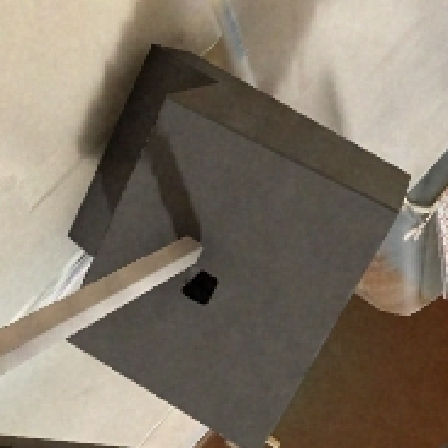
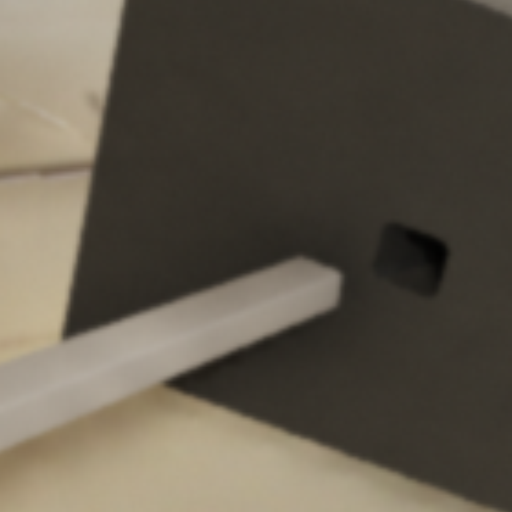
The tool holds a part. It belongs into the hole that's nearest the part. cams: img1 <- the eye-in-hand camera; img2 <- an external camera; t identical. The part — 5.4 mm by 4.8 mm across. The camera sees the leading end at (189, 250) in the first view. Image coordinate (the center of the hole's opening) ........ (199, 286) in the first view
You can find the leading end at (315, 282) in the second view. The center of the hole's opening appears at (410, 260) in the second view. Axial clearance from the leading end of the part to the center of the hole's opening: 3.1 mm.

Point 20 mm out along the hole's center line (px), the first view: (175, 309)
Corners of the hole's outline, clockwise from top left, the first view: (193, 264), (220, 279), (205, 307), (179, 292)
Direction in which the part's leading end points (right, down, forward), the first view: [0.49, -0.15, 0.86]
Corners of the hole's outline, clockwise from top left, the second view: (385, 218), (451, 244), (435, 301), (370, 275)
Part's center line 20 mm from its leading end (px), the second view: (160, 343)
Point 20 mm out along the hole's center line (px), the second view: (276, 298)
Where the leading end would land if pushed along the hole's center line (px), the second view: (335, 277)
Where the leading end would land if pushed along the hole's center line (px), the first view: (193, 247)
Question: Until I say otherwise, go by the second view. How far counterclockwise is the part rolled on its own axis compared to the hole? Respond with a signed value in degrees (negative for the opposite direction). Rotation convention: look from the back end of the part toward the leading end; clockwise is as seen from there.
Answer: 0
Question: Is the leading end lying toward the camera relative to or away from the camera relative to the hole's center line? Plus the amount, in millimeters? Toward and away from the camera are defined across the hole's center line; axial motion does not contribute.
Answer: Away, 9.3 mm
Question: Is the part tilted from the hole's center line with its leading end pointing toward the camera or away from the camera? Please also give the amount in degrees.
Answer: Toward, 3°
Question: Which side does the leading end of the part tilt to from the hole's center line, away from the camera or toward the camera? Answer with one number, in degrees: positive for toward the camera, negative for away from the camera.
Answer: +3
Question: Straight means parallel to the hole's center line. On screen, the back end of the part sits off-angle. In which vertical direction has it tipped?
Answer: Down
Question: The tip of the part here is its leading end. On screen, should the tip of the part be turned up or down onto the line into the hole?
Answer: down
